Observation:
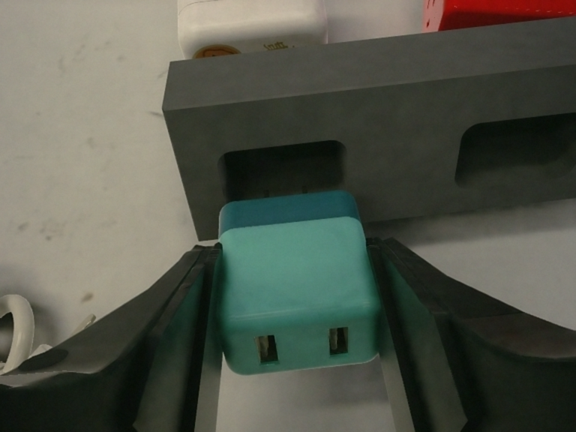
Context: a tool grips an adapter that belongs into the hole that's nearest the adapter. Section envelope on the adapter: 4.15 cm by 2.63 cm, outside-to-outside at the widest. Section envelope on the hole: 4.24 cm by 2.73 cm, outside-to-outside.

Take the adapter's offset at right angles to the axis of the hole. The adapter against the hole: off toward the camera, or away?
away
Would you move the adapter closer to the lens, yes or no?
Yes
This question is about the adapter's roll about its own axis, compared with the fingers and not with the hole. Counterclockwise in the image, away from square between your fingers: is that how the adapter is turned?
Yes
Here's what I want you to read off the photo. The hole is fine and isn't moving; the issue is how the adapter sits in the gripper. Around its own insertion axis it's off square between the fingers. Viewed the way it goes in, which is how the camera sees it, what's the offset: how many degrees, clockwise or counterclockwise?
2 degrees counterclockwise
